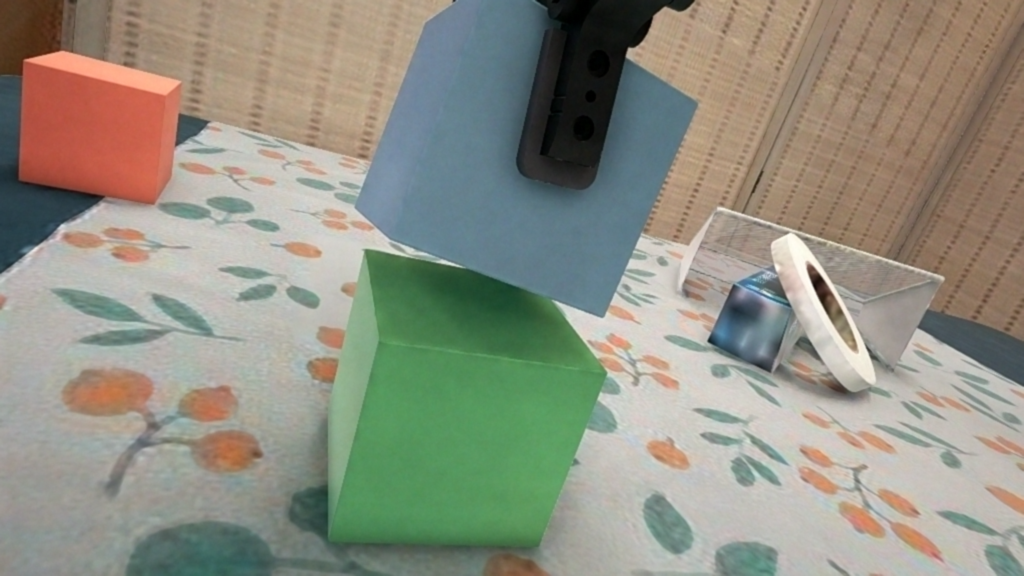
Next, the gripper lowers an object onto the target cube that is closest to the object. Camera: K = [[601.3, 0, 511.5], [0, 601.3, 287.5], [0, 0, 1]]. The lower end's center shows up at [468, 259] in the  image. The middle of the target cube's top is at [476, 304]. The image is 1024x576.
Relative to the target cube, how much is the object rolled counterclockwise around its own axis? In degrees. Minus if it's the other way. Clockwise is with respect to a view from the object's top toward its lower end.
+2

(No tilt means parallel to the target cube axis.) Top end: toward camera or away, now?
away

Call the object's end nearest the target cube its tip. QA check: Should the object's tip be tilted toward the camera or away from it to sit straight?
The tip should be tilted 13° away from the camera.

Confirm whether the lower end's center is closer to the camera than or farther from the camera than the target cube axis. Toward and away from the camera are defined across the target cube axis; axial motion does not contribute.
farther

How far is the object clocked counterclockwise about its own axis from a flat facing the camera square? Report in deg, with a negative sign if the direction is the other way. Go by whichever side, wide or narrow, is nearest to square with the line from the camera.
+21
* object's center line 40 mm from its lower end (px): [514, 145]
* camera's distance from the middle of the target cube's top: 20.1 cm
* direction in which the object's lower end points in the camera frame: [-0.38, 0.92, 0.09]
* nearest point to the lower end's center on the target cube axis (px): [487, 267]
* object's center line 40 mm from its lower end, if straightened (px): [504, 140]
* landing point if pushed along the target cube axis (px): [458, 295]
